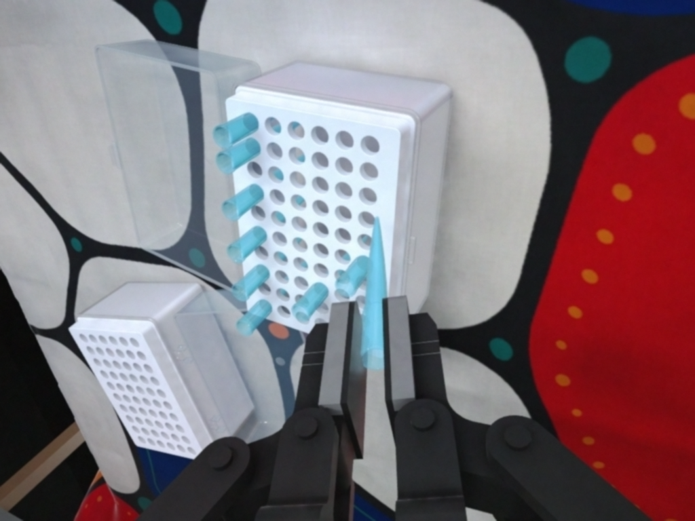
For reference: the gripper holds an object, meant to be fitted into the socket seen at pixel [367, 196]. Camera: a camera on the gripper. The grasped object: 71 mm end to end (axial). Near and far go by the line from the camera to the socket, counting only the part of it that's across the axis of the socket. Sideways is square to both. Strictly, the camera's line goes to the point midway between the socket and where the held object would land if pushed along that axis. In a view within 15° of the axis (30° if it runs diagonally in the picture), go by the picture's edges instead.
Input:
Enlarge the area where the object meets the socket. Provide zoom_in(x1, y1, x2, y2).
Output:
zoom_in(290, 150, 440, 300)
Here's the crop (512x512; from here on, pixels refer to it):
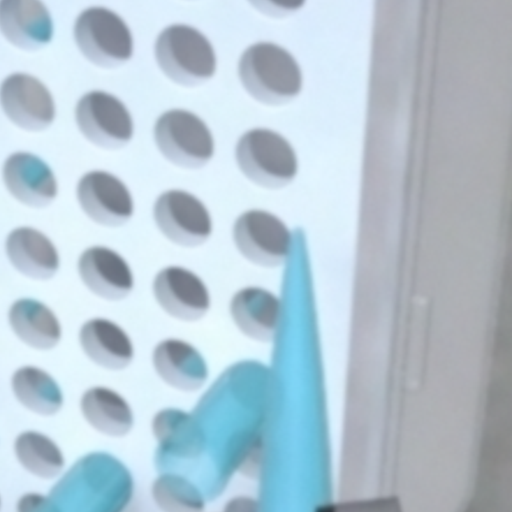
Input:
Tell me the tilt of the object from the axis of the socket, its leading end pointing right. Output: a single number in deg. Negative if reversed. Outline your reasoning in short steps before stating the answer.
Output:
Leading end at (297, 231)
30 mm back along its center line: (296, 399)
If it were straight, that would be at (176, 363)
The difference has a component of 110.8 px right
At about 10.18 px/mm, that's 110.8 / 10.18 = 10.9 mm
Its tail end leans asin(10.9 / 30) = 21° that way, so its leading end points left
Answer: -21
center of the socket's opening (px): (265, 160)
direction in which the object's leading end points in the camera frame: [0.05, -0.61, 0.79]
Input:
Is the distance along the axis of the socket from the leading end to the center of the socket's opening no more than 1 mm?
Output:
no
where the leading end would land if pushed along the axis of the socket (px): (329, 196)
